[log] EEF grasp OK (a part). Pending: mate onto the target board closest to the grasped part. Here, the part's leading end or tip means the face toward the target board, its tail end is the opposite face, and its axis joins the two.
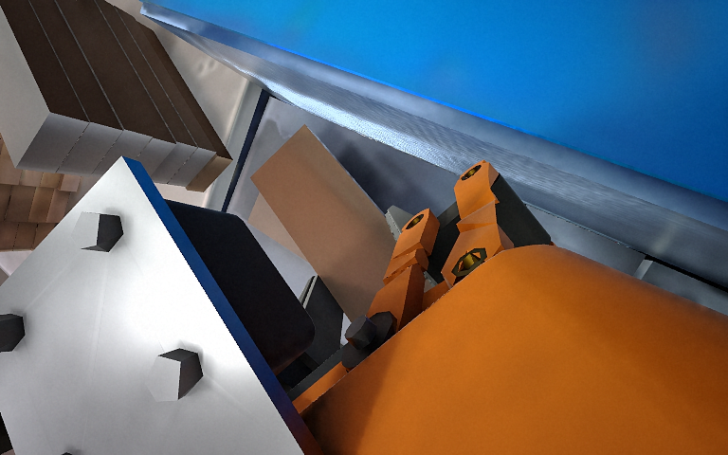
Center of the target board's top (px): [364, 256]
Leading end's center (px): [377, 269]
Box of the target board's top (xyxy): [246, 162, 533, 380]
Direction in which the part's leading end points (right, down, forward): [0.31, 0.17, 0.93]
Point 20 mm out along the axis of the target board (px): [350, 259]
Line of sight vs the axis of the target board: 22.3°
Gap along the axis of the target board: 13.3 mm
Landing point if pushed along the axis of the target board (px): [384, 266]
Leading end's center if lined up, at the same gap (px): [355, 258]

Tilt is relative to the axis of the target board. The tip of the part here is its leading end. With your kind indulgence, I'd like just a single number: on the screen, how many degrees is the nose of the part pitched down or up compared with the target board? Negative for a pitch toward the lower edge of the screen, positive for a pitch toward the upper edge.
-8.6°

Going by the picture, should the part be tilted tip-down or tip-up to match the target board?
tip-up

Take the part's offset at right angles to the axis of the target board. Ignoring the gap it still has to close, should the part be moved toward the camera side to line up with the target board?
No

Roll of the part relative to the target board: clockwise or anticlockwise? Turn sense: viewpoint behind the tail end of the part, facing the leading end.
Clockwise

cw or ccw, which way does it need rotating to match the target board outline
ccw

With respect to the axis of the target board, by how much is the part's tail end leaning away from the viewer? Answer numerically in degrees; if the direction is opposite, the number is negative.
-6.3

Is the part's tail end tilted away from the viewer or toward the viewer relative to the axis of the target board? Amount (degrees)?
6.3° toward
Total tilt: 10.6°
